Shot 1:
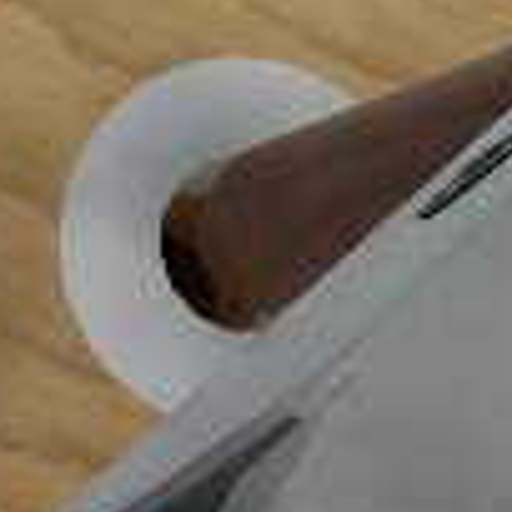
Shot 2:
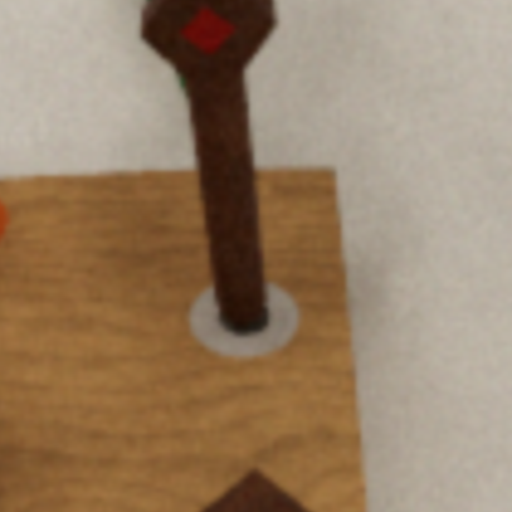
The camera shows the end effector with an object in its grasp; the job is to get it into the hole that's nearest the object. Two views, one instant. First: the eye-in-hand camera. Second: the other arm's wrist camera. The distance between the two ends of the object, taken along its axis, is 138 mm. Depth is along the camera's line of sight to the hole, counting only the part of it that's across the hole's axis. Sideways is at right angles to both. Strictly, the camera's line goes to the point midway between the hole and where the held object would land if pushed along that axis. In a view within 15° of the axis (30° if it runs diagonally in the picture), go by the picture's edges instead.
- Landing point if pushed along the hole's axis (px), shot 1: [253, 241]
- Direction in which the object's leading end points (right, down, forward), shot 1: [-0.52, 0.27, 0.81]
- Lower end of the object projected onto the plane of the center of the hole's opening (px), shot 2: [242, 317]
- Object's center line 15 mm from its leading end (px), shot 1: [360, 203]

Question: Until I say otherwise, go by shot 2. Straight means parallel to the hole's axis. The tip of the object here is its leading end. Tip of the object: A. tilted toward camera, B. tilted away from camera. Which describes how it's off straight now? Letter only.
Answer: A

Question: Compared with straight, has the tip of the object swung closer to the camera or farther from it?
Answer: closer
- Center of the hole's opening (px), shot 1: [247, 242]

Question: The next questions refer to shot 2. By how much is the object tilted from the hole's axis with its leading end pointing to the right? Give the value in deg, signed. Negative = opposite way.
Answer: 4
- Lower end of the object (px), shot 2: [242, 311]
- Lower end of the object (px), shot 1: [263, 236]
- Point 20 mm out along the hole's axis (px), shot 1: [359, 178]
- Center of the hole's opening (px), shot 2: [244, 316]
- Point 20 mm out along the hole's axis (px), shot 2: [243, 249]

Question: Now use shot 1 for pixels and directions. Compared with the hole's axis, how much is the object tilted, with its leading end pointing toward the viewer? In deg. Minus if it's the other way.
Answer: 1
